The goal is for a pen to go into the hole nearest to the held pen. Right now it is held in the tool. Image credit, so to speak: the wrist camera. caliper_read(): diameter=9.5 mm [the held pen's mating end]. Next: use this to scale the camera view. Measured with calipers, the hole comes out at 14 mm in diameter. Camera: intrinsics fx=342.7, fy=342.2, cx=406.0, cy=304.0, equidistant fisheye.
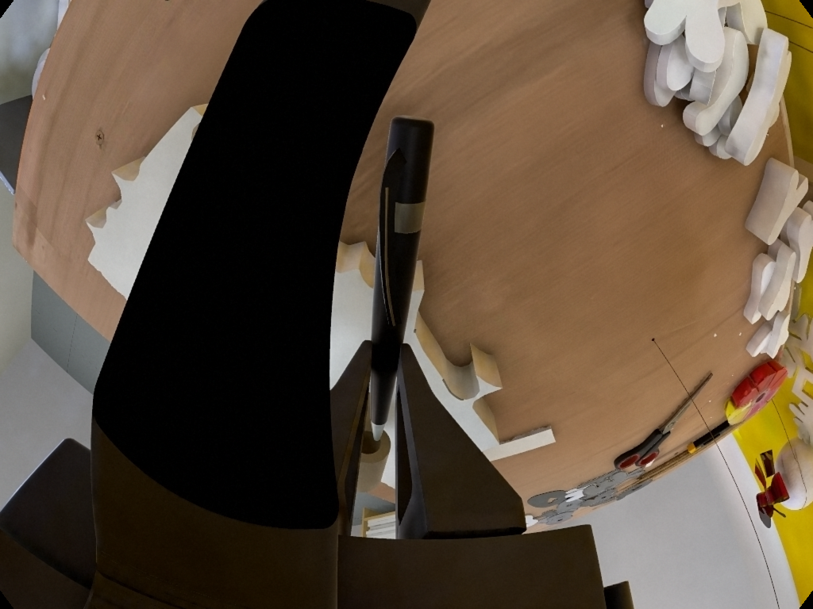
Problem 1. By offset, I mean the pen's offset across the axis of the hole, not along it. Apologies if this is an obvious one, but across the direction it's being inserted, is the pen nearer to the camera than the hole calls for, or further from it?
further
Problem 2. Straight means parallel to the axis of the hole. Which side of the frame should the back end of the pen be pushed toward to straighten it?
Right
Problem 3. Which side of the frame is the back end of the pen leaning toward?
Left
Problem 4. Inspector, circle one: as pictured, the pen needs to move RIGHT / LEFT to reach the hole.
Left
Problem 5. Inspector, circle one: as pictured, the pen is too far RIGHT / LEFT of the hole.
Right
